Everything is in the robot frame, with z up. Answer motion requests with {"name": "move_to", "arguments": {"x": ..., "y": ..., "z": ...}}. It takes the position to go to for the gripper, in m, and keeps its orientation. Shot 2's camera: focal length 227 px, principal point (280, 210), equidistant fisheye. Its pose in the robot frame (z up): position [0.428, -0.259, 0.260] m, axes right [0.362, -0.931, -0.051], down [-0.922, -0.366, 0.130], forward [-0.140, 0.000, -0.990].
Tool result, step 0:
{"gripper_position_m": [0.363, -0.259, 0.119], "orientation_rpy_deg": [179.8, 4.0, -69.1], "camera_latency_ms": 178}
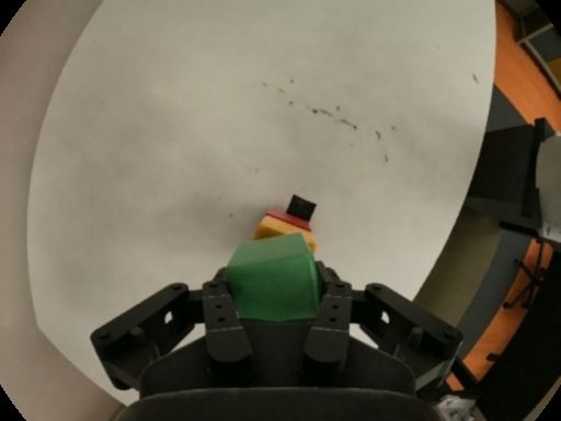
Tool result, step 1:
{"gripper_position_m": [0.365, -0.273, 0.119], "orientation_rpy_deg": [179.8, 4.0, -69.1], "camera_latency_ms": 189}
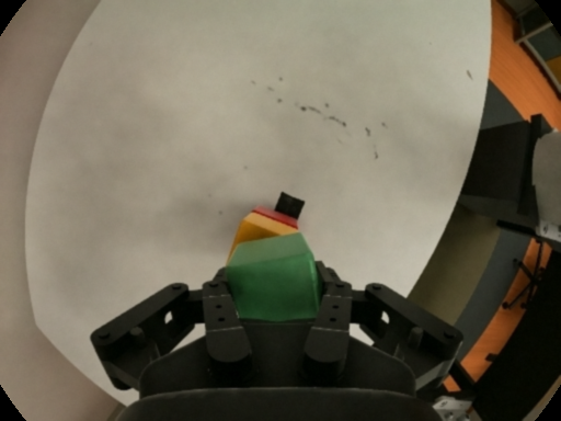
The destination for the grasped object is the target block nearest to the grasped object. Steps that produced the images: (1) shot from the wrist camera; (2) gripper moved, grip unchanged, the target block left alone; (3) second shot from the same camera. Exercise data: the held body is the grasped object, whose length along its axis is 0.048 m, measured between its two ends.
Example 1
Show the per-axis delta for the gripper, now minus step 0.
[0.002, -0.014, 0.000]
